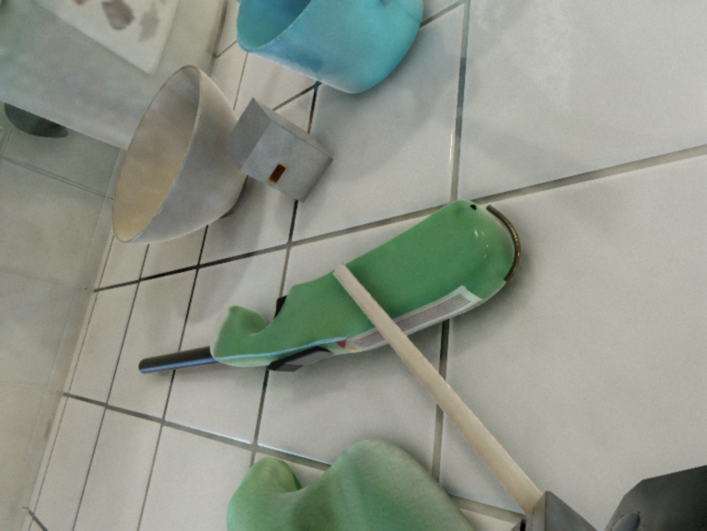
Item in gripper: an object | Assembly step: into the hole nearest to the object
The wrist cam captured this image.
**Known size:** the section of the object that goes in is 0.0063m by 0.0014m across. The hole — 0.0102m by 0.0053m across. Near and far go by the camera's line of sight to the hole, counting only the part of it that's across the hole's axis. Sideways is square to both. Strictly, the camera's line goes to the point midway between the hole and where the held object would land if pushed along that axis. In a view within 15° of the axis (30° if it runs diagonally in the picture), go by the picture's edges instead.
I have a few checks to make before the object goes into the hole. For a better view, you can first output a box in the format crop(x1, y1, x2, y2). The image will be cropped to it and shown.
crop(210, 90, 440, 320)
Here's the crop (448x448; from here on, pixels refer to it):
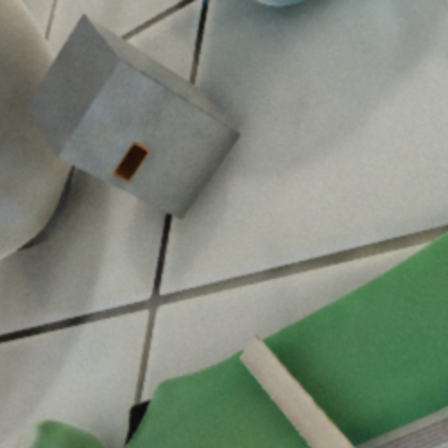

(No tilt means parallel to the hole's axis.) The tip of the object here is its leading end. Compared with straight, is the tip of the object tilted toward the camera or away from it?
The tip is tilted 6° away from the camera.

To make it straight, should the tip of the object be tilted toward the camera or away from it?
The tip should be tilted 6° toward the camera.

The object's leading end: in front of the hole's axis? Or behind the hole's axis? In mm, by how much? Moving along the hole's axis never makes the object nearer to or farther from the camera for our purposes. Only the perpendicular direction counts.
0.1 mm behind

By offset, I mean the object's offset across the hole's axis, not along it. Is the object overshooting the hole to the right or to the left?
left
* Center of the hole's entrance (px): (131, 162)
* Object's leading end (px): (248, 347)
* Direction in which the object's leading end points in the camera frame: [-0.43, -0.48, 0.76]
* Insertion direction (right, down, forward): [-0.42, -0.58, 0.69]
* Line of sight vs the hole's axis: 32°
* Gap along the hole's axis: 87.0 mm
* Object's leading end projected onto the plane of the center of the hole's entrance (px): (125, 166)
